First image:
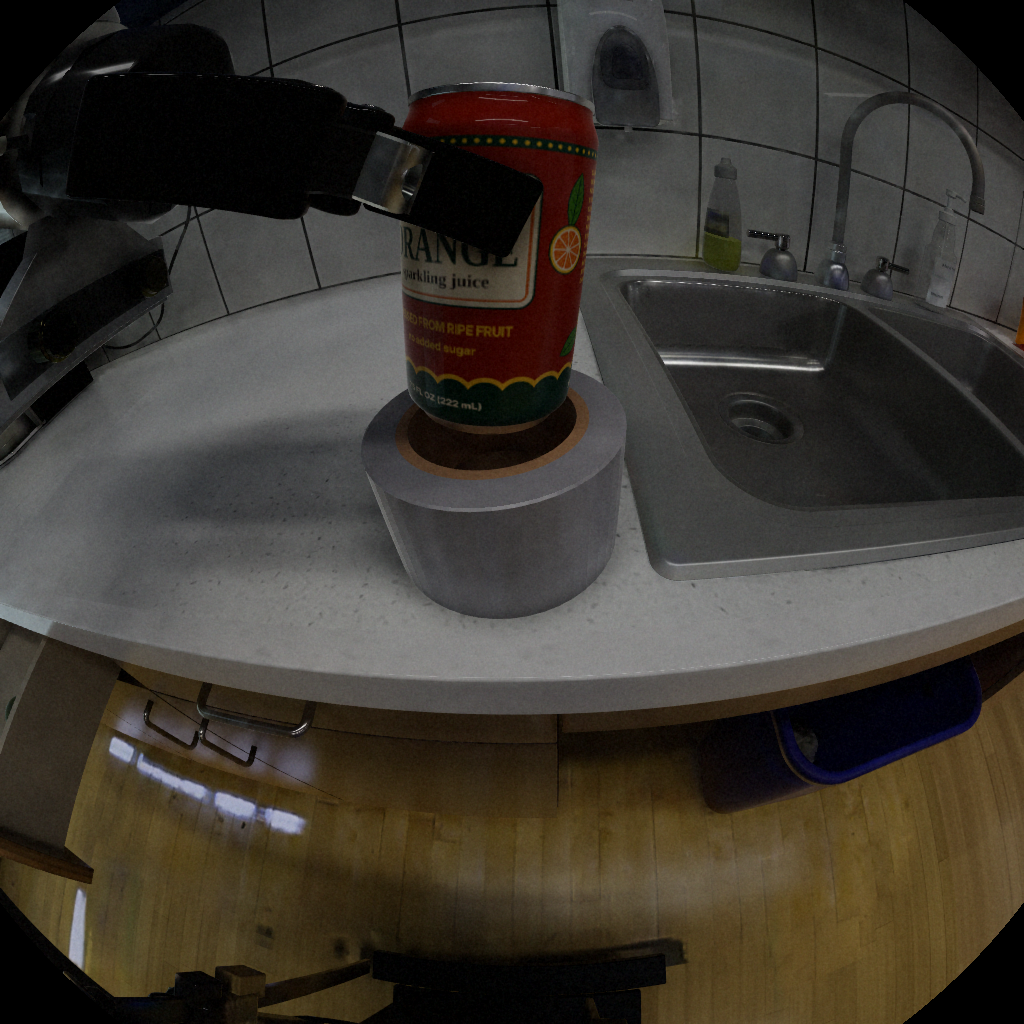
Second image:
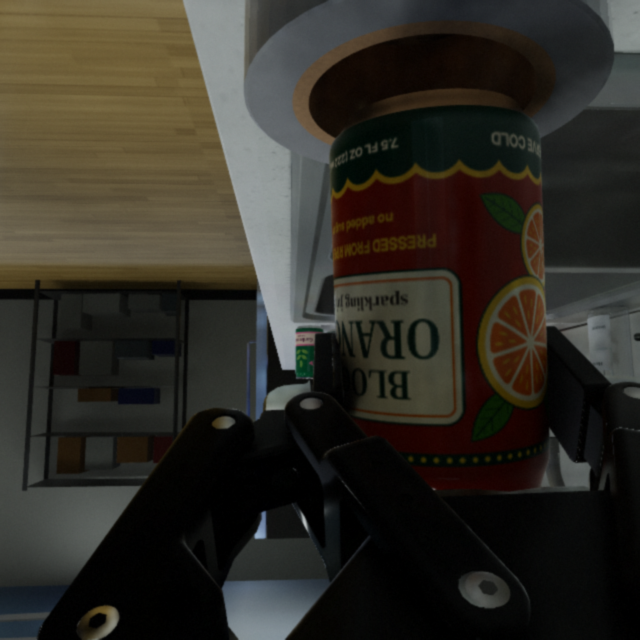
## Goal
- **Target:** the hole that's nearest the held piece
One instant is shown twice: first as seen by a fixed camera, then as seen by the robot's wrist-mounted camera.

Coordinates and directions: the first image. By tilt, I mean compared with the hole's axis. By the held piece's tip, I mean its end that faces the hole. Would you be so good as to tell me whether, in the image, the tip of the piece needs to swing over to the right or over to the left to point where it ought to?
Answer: It needs to swing 8° over to the right.

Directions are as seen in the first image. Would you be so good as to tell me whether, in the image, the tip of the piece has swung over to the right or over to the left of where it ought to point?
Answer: It has swung 8° over to the left.

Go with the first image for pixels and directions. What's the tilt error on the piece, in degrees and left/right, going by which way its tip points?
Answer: 8° left

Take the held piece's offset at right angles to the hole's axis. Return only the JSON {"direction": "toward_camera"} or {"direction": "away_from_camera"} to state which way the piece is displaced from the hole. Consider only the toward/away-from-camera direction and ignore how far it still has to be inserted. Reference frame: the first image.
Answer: {"direction": "away_from_camera"}

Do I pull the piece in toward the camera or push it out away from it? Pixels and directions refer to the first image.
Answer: Pull it in toward the camera, 2.9 mm.
